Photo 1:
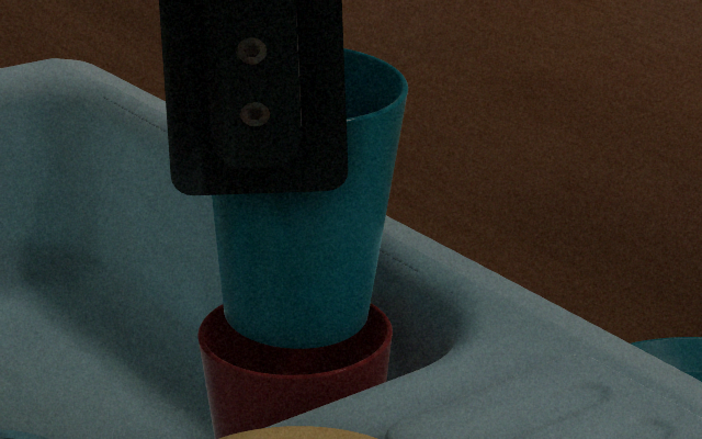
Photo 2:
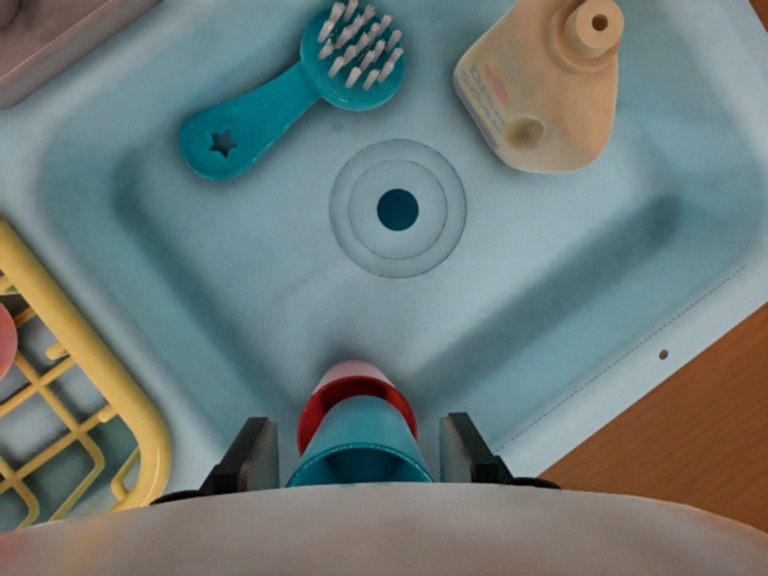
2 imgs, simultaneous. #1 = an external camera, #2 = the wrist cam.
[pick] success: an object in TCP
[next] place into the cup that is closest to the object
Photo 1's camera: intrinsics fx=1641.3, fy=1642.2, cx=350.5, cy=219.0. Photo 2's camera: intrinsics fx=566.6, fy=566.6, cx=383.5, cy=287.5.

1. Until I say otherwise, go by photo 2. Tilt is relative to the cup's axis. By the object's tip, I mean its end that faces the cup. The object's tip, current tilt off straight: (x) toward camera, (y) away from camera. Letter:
x
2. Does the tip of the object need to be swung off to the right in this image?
No.
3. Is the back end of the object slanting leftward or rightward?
It slants leftward.
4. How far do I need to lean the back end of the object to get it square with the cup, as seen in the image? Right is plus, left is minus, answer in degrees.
3°
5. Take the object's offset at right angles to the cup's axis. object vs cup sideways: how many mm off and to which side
2.0 mm, right
